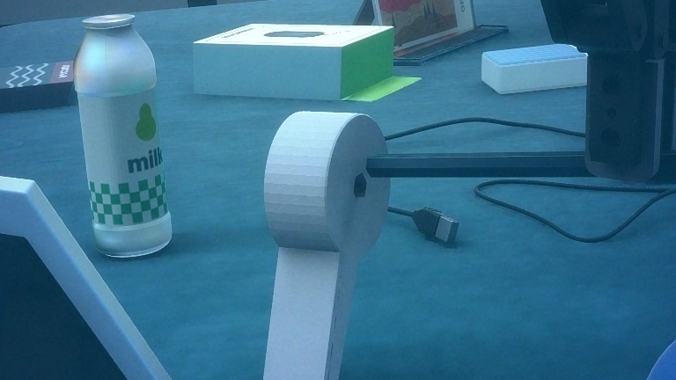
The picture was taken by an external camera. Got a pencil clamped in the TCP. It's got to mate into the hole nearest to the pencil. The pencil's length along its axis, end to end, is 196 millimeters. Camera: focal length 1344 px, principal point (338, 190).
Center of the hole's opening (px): (360, 187)
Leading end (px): (371, 165)
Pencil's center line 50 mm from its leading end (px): (499, 164)
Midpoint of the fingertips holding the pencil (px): (631, 146)
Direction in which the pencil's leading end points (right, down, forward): [-0.83, 0.00, 0.56]
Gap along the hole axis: 5 mm
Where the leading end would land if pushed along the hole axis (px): (358, 165)

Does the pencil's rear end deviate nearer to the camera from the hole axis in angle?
Yes

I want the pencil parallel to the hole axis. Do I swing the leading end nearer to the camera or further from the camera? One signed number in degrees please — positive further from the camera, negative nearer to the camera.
-7

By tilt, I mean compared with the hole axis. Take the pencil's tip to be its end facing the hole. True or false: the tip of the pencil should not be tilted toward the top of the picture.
False

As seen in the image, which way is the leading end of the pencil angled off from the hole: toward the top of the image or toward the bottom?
bottom

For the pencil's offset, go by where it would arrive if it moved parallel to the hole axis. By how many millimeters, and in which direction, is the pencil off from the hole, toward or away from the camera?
2 mm toward the camera

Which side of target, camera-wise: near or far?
Near.
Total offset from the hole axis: 8 mm
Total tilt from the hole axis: 8°
